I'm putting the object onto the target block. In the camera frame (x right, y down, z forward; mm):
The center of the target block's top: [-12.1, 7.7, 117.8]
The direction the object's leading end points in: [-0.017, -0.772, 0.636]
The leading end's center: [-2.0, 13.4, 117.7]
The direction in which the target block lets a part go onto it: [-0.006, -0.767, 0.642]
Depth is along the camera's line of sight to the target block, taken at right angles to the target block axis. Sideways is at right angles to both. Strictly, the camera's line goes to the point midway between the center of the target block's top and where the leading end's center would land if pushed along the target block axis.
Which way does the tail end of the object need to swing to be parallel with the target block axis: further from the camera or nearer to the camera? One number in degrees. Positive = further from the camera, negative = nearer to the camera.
0
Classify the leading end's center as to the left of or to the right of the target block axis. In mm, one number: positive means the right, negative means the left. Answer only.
10.3
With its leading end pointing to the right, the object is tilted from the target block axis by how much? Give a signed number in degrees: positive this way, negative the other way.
-1
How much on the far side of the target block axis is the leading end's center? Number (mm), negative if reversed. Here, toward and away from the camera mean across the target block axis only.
2.9
